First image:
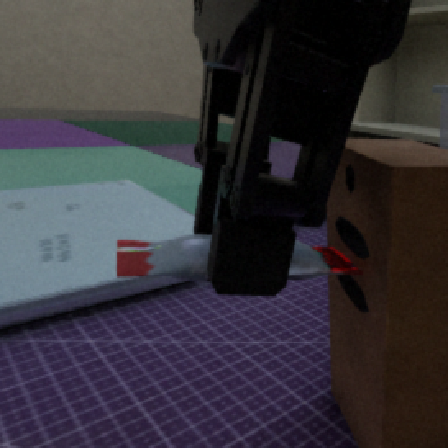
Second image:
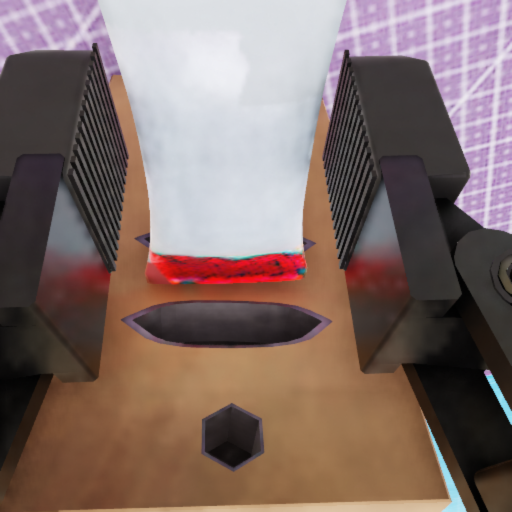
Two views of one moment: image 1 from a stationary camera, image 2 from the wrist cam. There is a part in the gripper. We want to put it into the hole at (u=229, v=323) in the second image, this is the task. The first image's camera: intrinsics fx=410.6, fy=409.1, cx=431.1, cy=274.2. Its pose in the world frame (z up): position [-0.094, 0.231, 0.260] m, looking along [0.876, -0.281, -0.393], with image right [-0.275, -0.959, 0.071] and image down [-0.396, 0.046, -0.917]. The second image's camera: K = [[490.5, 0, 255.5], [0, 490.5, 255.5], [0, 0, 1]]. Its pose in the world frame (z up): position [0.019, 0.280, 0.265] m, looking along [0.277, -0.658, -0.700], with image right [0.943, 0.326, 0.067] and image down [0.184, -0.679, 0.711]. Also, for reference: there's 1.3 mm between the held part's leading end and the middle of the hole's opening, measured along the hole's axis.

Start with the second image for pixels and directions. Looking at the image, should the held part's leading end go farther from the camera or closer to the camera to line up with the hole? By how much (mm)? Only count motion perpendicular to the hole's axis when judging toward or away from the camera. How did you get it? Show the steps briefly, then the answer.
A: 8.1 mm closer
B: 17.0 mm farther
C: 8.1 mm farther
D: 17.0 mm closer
The second image: leading end at (226, 281), hole at (229, 323)
The first image: leading end at (347, 259), hole at (350, 236)
Let g be the gap along the axis, d the offset away from the second image's camera, and s the offset to the right in the second image
s ≈ -1.2 mm
In the second image it looks 7.3 mm out along the axis: 0.6 g + 0.8 d + 0.01 s = 7.3
In the first image it looks 2.0 mm out along the axis: 0.95 g + 0.13 d + 0.28 s = 2.0
Solving: g = 1.3 mm, d = 8.1 mm
Answer: A
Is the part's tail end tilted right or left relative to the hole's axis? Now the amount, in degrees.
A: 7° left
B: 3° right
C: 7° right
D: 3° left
D
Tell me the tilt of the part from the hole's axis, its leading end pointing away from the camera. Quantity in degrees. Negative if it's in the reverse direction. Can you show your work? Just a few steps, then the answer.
Leading end at (226, 281)
30 mm back along its center line: (224, 152)
If it were straight, that would be at (240, 130)
The difference has a component of 21.0 px closer to the camera
At about 4.2 px/mm, that's 21.0 / 4.2 = 5.0 mm
Its tail end leans asin(5.0 / 30) = 10° that way, so its leading end points farther from the camera
Answer: 10
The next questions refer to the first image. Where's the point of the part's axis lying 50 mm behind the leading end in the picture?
(175, 258)
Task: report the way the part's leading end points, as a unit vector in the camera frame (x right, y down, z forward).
[0.81, -0.01, 0.59]
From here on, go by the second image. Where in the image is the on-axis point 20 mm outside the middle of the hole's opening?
(238, 234)
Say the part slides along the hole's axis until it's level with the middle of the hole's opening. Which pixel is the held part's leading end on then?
(226, 286)
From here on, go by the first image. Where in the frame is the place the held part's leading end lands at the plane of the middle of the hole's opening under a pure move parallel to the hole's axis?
(351, 259)
